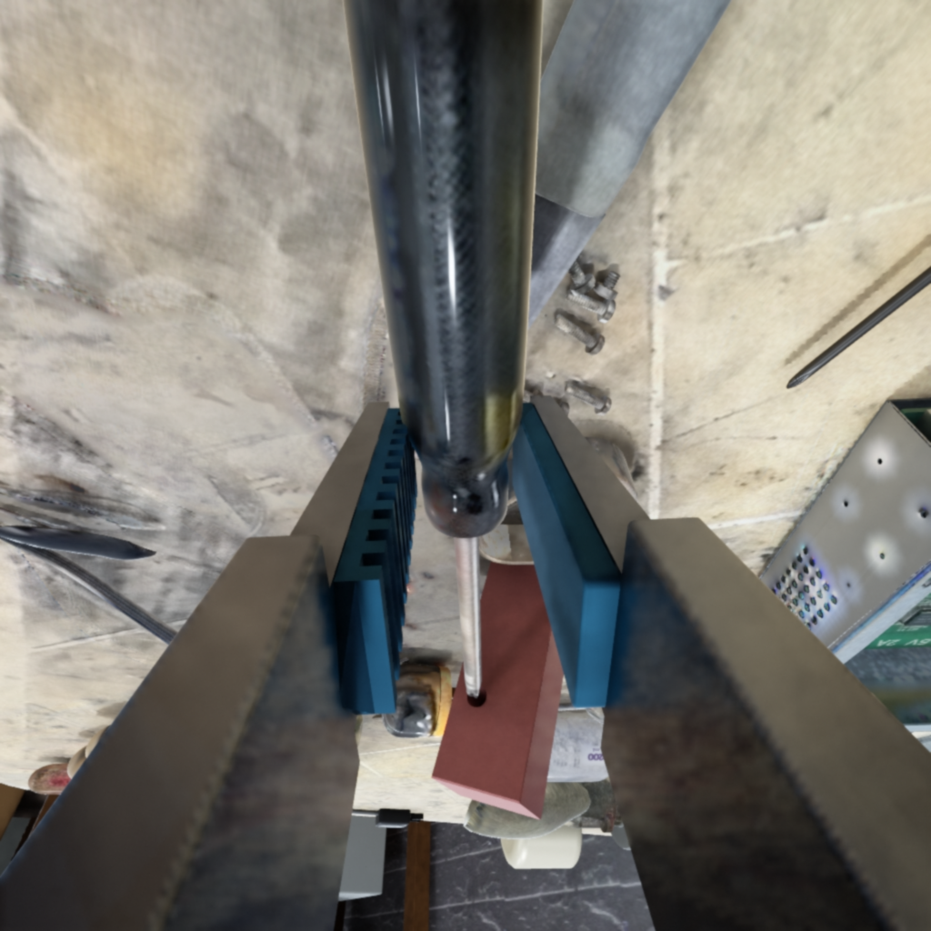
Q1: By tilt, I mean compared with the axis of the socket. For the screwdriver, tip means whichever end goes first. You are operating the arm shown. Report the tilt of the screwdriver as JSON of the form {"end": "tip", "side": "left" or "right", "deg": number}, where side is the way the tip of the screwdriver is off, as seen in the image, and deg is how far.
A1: {"end": "tip", "side": "left", "deg": 17}
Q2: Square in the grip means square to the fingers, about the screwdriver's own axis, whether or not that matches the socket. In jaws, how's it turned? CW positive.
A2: +18°
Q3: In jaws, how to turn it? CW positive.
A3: -18°
